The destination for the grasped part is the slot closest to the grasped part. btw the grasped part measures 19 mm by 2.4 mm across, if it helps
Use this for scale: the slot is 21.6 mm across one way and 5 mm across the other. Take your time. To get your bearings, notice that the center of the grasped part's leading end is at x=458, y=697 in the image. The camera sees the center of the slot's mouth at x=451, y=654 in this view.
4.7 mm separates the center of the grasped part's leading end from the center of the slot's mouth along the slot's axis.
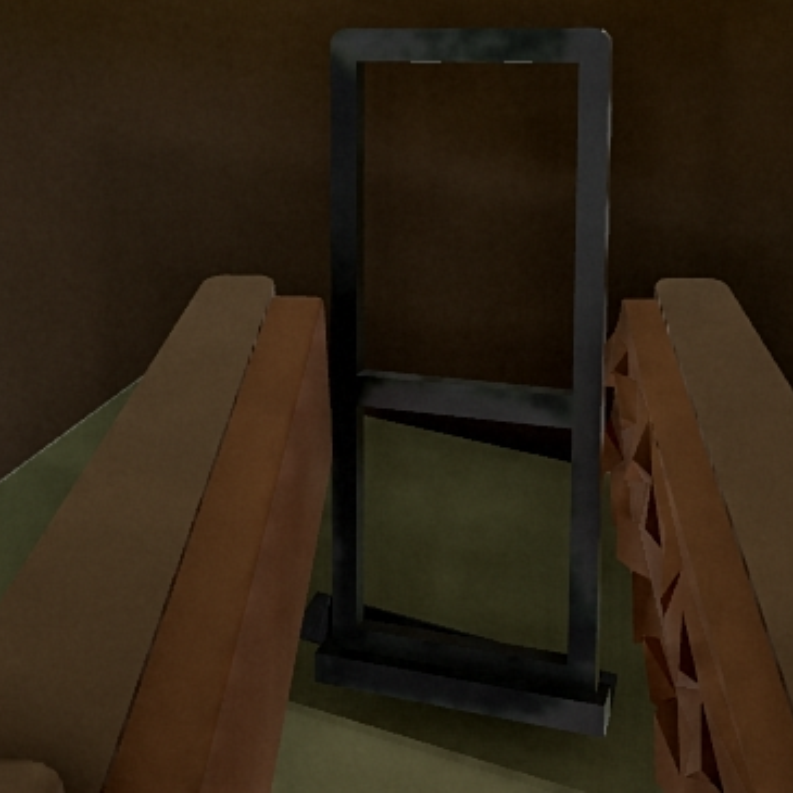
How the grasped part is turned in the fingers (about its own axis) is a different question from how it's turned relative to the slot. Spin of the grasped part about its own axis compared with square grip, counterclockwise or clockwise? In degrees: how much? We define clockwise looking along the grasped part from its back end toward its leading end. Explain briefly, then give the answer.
Across its leading end, its midline runs from x=322, y=671 to x=607, y=726
Square in the fingers, that would run from x=310, y=695 to x=607, y=700
So it's rolled about 16° clockwise
=> clockwise, 16°
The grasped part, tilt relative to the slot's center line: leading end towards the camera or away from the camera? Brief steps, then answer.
If it were straight, the grasped part would be seen about 49° from end-on
It's seen about 58° from end-on
Its back end leans 58 - 49 = 9° away from the camera, so its leading end points towards the camera
=> towards
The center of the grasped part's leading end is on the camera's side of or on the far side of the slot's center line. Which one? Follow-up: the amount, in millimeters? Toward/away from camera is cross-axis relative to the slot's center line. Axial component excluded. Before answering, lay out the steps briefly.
Leading end at x=458, y=697, slot at x=451, y=654
Gap along the axis ≈ 4.7 mm
Pushed straight in, it lands at x=452, y=757
Its miss has a component of 101.3 px towards the camera
Scale that way ≈ 10.69 px/mm
Offset = 101.3 / 10.69 = 9.5 mm
=> camera's side, 9.5 mm
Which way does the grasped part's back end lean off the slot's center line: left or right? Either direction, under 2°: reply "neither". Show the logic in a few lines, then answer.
Leading end at x=458, y=697
30 mm back along its center line: x=463, y=233
If it were straight, that would be at x=506, y=256
The difference has a component of 47.0 px left
At about 16.95 px/mm, that's 47.0 / 16.95 = 2.8 mm
Its back end leans asin(2.8 / 30) = 5° that way, so its leading end points right
=> left
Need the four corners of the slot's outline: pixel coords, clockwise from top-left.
x=329, y=597, x=601, y=672, x=591, y=720, x=303, y=637
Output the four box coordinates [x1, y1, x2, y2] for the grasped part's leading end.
[314, 662, 610, 737]
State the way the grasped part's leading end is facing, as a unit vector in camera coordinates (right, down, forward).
[-0.01, 1.00, 0.09]
